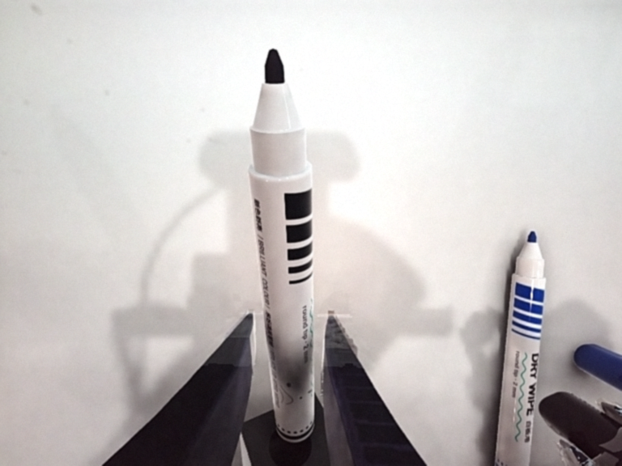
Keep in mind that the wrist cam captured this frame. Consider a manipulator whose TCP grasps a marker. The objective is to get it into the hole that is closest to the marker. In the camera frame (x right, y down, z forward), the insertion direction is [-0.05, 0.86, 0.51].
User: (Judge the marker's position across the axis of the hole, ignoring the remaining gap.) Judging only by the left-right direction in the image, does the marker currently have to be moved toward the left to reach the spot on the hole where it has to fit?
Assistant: Yes
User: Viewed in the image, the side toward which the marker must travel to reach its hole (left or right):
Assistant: Left
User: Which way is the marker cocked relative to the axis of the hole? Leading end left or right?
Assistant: right
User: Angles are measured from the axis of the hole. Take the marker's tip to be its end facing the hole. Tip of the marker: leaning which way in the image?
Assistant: Right
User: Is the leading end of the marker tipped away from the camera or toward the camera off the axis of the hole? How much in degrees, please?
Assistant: away, 1°
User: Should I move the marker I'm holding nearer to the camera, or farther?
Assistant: I should move it nearer.
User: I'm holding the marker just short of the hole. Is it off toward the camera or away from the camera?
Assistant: It's off away from the camera.
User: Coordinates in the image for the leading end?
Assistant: (295, 428)
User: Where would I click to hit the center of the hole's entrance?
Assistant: (290, 445)
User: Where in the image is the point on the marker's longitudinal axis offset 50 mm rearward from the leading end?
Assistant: (290, 346)
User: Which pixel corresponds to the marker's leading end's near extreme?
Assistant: (294, 445)
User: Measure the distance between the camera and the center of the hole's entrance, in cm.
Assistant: 15.5 cm
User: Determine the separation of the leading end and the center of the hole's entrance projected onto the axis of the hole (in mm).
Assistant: 1.2 mm
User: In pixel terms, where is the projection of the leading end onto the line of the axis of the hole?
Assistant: (290, 443)
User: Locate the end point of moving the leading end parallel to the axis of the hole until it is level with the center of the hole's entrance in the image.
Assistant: (295, 430)
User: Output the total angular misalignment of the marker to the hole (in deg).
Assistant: 4°
